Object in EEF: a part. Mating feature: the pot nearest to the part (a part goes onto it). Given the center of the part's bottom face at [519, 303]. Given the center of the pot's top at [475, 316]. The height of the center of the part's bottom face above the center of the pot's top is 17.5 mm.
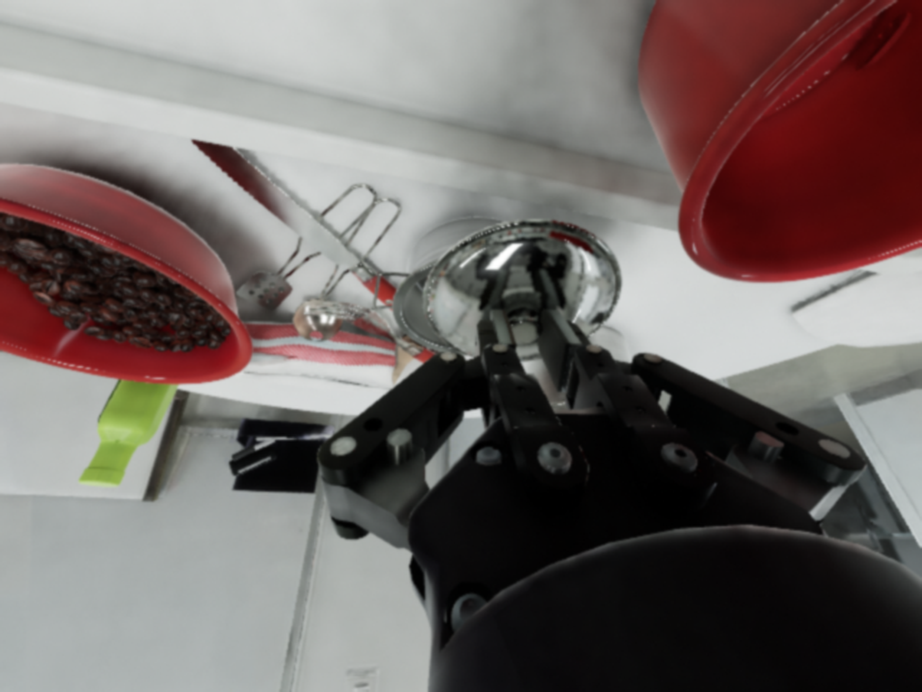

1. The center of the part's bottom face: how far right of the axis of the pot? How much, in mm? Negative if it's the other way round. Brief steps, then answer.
Leading end at [519, 303], pot at [475, 316]
Gap along the axis ≈ 17.5 mm
Pushed straight on, it lands at [516, 276]
Its miss has a component of 42.8 px right
Scale that way ≈ 1.79 px/mm
Offset = 42.8 / 1.79 = 23.9 mm
Answer: 23.9

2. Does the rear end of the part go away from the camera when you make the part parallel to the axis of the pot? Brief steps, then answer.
If it were straight, the part would be seen about 53° from end-on
It's seen about 46° from end-on
Its rear end leans 53 - 46 = 7° towards the camera, so its leading end points away from the camera
Answer: yes

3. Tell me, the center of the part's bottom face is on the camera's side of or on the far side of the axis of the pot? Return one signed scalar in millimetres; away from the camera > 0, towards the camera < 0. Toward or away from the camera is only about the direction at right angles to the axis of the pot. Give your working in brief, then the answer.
Leading end at [519, 303], pot at [475, 316]
Gap along the axis ≈ 17.5 mm
Pushed straight on, it lands at [516, 276]
Its miss has a component of 36.1 px towards the camera
Scale that way ≈ 1.11 px/mm
Offset = 36.1 / 1.11 = 32.5 mm
Answer: -32.5
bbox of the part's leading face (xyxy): [423, 217, 620, 359]
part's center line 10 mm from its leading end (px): [521, 318]
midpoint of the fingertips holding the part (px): [521, 329]
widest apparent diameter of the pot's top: 169 px
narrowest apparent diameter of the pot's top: 100 px
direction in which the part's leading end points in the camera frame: [0.00, -0.79, 0.62]
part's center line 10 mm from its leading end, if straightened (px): [521, 320]
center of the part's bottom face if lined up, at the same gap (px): [476, 340]
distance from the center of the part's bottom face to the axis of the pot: 40.3 mm
